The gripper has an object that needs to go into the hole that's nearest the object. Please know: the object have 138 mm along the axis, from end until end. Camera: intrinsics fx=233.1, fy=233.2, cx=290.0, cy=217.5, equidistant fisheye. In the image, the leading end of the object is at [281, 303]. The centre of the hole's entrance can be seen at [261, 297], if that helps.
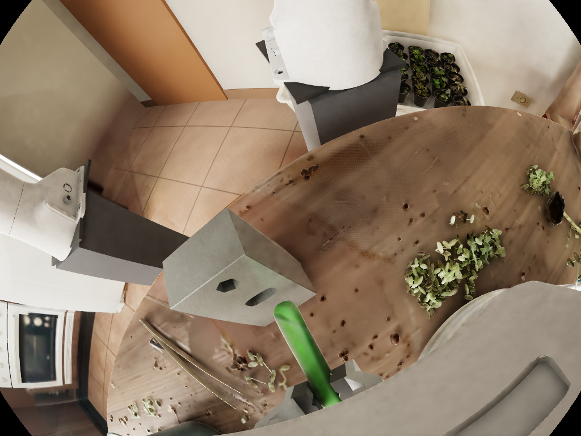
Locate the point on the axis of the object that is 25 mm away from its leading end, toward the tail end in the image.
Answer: [299, 339]
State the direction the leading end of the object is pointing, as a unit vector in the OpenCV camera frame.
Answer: [-0.43, -0.76, 0.49]
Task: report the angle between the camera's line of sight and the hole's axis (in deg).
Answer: 66
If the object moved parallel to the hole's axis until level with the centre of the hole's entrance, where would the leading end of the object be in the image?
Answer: [276, 292]
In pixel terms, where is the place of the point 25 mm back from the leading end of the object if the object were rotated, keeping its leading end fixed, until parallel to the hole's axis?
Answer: [299, 339]
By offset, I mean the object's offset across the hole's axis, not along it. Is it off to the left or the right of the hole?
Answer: right
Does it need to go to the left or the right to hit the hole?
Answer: left
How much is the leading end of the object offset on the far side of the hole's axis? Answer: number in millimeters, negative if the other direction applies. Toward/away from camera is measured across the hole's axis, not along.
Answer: +2.3
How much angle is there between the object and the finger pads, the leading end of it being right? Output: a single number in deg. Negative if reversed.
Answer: 0
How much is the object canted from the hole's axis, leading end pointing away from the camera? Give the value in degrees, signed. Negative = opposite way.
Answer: -8
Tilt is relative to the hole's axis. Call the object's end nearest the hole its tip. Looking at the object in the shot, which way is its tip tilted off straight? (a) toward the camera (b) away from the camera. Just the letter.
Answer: a
